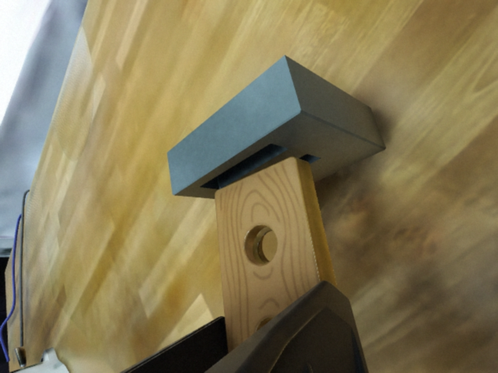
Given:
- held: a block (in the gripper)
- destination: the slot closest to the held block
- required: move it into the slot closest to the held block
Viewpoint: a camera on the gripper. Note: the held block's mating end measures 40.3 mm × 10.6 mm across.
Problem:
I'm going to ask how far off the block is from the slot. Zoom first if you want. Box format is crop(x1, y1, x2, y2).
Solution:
crop(140, 83, 430, 373)
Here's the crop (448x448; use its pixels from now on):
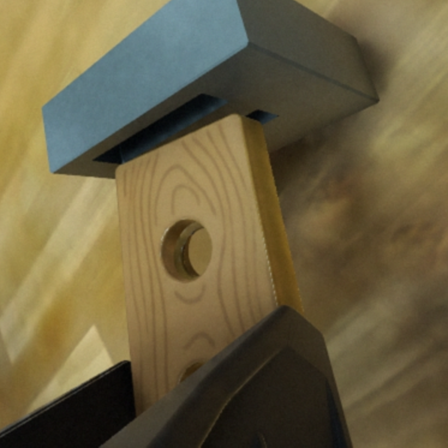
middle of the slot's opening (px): (156, 133)
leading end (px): (181, 142)
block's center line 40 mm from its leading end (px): (206, 306)
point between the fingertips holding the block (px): (208, 348)
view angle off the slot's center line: 68°
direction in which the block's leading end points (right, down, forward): [-0.13, -0.92, 0.36]
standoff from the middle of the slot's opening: 4.0 mm
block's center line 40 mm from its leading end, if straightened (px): (218, 305)
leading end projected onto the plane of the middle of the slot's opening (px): (178, 127)
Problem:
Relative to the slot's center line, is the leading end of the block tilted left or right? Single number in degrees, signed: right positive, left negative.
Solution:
+4
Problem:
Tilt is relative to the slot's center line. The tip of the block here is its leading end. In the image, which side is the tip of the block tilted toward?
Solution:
Right
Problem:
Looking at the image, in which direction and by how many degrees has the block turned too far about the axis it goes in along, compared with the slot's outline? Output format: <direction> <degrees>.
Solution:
clockwise 4
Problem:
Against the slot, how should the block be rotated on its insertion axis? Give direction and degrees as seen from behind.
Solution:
Anticlockwise 4°
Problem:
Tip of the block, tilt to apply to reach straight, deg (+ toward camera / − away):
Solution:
3°
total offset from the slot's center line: 5.8 mm
